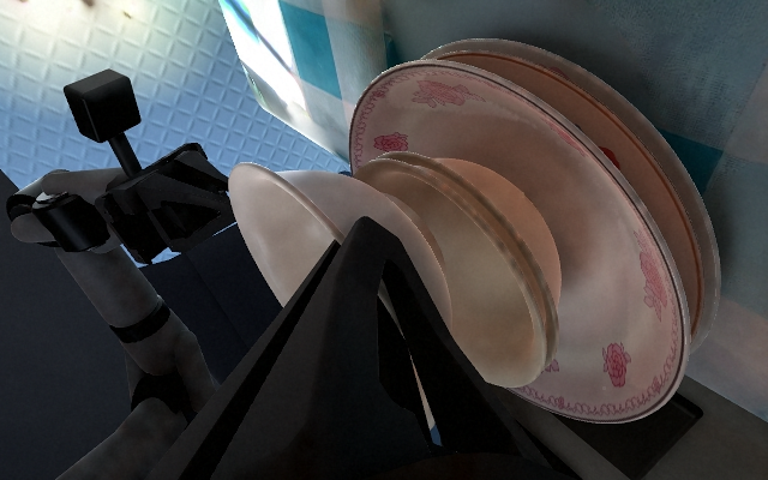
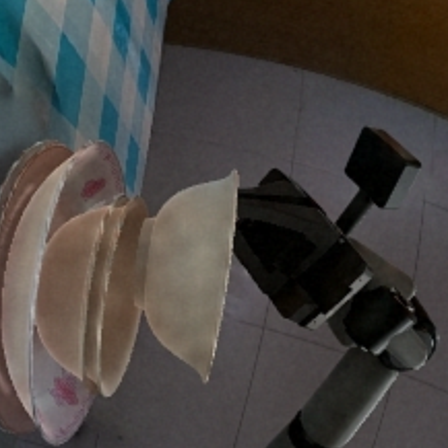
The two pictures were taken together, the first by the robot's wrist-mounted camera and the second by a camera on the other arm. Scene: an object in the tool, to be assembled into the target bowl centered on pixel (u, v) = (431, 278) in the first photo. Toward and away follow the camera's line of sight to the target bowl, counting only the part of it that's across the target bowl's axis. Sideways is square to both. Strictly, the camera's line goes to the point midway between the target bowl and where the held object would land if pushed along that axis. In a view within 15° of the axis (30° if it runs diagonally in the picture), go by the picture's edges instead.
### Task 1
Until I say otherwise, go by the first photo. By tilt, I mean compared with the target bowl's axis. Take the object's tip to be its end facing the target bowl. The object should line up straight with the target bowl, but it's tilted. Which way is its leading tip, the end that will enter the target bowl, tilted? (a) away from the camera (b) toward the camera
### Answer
a
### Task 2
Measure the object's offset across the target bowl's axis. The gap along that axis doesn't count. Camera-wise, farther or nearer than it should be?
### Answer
Nearer
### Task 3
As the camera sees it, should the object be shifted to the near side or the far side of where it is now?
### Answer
the far side
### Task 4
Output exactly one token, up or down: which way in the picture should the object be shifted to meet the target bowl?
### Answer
down
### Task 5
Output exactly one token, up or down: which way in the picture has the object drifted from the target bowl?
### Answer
up
